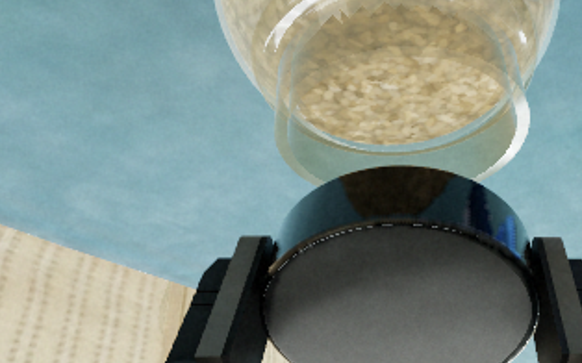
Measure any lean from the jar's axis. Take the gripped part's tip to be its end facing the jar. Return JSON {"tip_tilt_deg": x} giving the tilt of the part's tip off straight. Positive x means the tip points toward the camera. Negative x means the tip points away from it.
{"tip_tilt_deg": -17.8}
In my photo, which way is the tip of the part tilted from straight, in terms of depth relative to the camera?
Away from the camera
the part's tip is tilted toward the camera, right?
no
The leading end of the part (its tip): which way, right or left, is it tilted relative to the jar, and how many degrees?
Right, 4.7°
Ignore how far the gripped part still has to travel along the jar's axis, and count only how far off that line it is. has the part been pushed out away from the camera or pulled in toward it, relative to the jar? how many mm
pushed out away from the camera, 28.1 mm
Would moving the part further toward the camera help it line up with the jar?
Yes
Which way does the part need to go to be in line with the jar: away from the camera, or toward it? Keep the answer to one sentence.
It needs to go toward the camera.
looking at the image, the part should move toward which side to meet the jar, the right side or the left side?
the right side
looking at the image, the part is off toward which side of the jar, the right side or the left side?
the left side
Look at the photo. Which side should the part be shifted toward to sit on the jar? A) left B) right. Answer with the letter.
B
